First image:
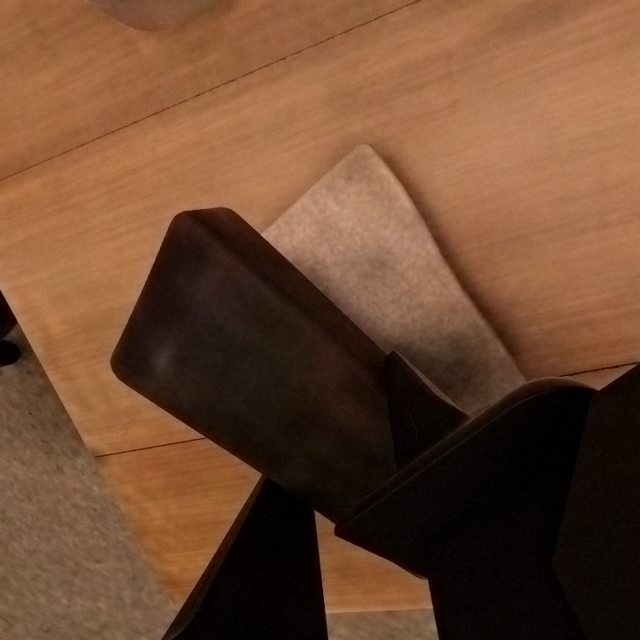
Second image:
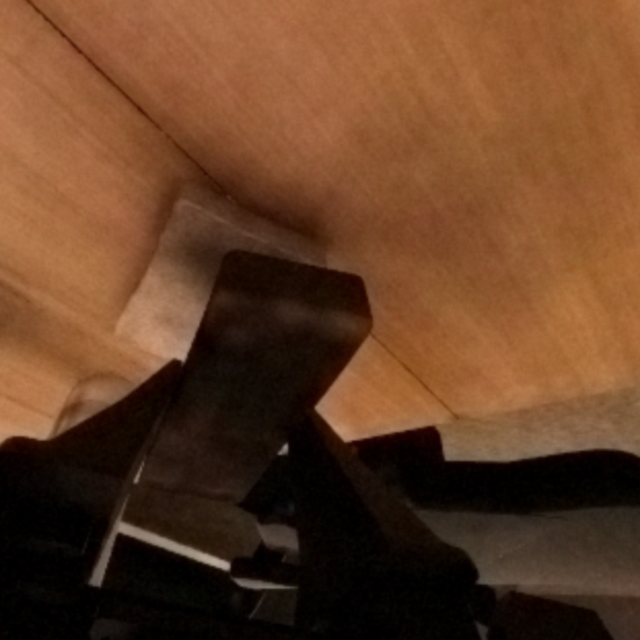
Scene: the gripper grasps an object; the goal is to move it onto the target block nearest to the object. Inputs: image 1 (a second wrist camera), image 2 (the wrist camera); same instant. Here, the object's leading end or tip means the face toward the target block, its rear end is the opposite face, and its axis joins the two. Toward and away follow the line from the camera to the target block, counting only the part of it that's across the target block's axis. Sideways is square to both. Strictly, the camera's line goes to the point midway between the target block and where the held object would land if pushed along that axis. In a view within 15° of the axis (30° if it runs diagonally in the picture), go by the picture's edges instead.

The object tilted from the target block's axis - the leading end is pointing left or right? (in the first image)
left
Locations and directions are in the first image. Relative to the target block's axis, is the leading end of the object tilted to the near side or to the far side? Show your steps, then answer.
Leading end at [344, 399]
20 mm back along its center line: [337, 436]
If it were straight, that would be at [327, 429]
The difference has a component of 2.1 px to the far side
At about 2.79 px/mm, that's 2.1 / 2.79 = 0.8 mm
Its rear end leans asin(0.8 / 20) = 2° that way, so its leading end points to the near side
Final answer: near side
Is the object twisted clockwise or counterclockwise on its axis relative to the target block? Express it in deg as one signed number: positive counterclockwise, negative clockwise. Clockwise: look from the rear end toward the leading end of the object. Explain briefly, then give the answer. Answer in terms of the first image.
Across its leading end, its midline runs from [180, 268] to [461, 494]
Matched to the target block, that would run from [200, 246] to [442, 505]
So it's rolled about 8° counterclockwise
Final answer: 8
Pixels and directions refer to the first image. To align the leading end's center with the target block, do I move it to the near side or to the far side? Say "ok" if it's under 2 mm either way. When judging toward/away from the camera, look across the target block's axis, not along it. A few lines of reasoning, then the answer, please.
The first image: leading end at [344, 399], target block at [381, 320]
The second image: leading end at [240, 371], target block at [203, 311]
Let g be the gap along the axis, d the offset away from the first image's camera, and s the offset to the right in the first image
s ≈ 3.5 mm
In the first image it looks 30.8 mm out along the axis: 0.28 g + 0.96 d - 0.04 s = 30.8
In the second image it looks 21.0 mm out along the axis: 0.8 g - 0.11 d - 0.59 s = 21.0
Solving: g = 32.0 mm, d = 22.9 mm
Final answer: near side
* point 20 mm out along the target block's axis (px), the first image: [373, 333]
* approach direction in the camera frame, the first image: [0.14, -0.31, 0.94]
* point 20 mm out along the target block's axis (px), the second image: [194, 345]
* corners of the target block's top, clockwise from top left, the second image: [176, 200], [329, 274], [220, 380], [108, 339]
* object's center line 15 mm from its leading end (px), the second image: [236, 400]
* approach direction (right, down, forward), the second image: [0.11, -0.69, 0.72]
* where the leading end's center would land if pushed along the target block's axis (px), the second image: [249, 313]
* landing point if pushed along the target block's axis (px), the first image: [362, 367]
